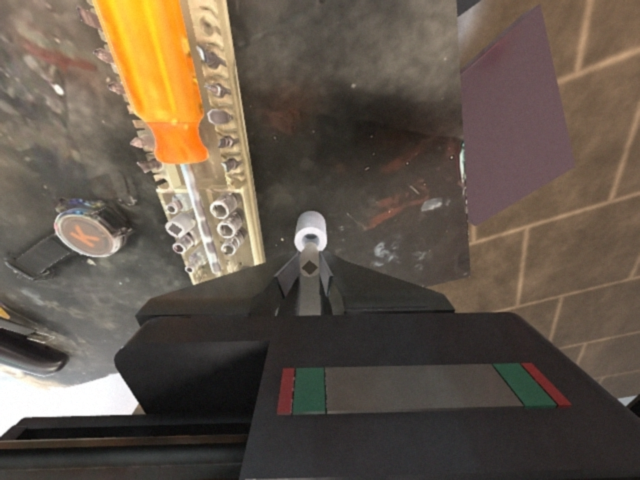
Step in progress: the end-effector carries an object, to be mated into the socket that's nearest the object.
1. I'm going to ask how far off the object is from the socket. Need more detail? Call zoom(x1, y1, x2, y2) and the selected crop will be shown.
zoom(260, 190, 370, 300)
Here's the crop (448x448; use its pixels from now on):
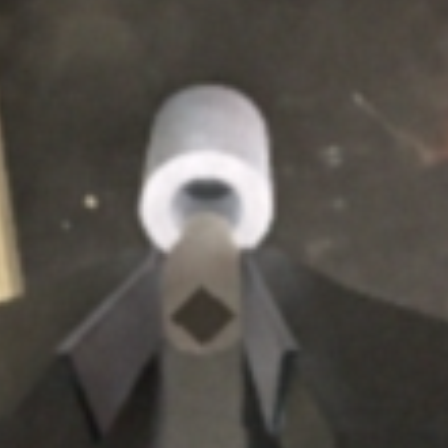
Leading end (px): (206, 235)
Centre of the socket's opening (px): (206, 210)
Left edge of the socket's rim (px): (168, 208)
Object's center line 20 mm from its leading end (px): (203, 297)
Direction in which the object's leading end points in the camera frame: [-0.02, -0.39, 0.92]
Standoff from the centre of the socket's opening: 18.1 mm
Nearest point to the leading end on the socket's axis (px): (203, 267)
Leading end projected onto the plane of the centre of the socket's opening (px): (208, 180)
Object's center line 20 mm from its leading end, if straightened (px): (203, 313)
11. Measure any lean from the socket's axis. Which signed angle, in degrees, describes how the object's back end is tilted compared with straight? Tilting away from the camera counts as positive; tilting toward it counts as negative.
-7°
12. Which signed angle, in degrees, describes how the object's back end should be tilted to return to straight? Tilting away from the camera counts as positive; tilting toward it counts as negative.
+7°
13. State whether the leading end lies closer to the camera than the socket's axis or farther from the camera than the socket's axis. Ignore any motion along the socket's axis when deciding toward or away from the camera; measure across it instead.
Closer
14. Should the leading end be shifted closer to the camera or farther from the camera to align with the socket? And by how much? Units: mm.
Farther, 6.0 mm
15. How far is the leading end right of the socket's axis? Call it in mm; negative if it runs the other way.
0.3
